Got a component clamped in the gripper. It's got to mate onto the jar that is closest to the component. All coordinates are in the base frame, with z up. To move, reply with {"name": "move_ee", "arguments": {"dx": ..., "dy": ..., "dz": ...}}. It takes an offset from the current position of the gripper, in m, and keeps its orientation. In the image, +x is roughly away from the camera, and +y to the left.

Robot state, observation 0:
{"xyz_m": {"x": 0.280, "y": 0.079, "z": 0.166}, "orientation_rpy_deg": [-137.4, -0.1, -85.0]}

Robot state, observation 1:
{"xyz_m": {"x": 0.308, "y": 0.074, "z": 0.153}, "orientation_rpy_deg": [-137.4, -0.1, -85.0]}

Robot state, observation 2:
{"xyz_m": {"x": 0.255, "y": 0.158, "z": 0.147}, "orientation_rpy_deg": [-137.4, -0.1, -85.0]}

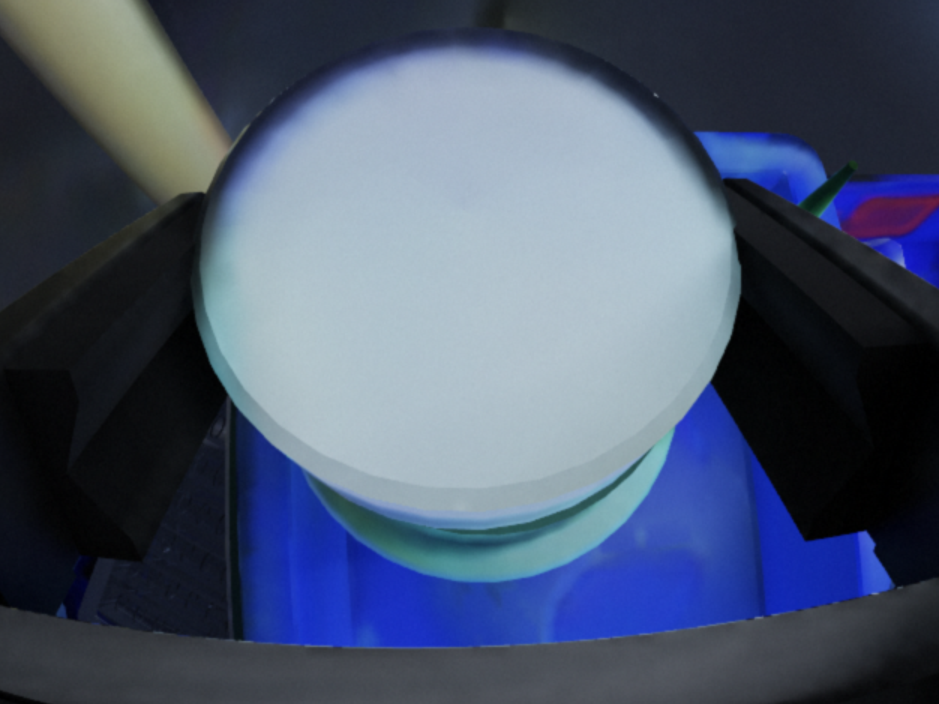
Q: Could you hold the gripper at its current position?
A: {"name": "move_ee", "arguments": {"dx": 0.000, "dy": 0.000, "dz": 0.000}}

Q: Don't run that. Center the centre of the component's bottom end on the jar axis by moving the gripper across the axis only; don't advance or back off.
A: {"name": "move_ee", "arguments": {"dx": -0.004, "dy": -0.003, "dz": 0.000}}
